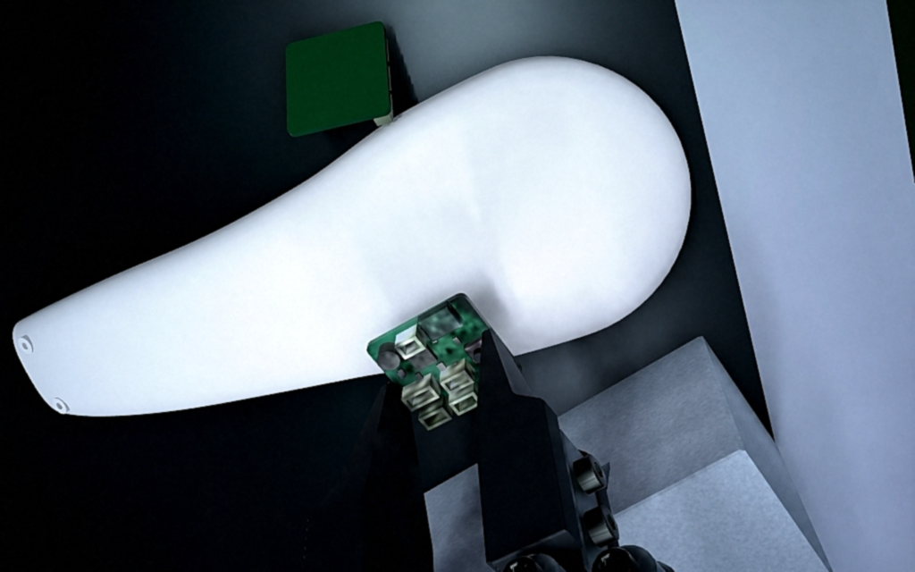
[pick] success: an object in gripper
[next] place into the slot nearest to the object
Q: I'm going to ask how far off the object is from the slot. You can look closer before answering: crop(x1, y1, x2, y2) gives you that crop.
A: crop(370, 252, 690, 572)
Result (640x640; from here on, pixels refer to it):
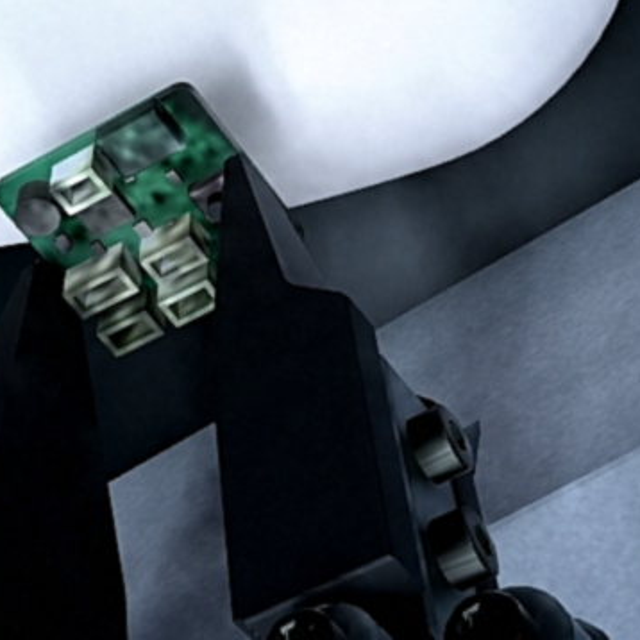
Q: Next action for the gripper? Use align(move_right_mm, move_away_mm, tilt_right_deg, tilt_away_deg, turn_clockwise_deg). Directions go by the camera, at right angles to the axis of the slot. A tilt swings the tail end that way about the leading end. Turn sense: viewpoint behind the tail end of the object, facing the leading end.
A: align(0.1, -0.3, 2, 12, -3)
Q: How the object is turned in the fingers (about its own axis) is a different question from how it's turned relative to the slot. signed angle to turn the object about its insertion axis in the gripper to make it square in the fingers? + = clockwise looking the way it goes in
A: -2°
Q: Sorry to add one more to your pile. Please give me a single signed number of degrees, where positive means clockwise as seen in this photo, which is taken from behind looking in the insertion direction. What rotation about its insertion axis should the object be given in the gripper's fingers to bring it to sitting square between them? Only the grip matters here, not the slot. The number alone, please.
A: -2
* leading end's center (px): [210, 302]
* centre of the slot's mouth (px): [368, 505]
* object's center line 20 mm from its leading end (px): [101, 168]
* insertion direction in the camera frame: [0.58, 0.78, 0.22]
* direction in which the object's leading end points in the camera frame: [0.55, 0.72, 0.42]
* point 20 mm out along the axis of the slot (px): [261, 366]
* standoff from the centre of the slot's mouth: 28.9 mm
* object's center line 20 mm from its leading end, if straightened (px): [96, 153]
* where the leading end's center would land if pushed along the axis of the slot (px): [366, 505]
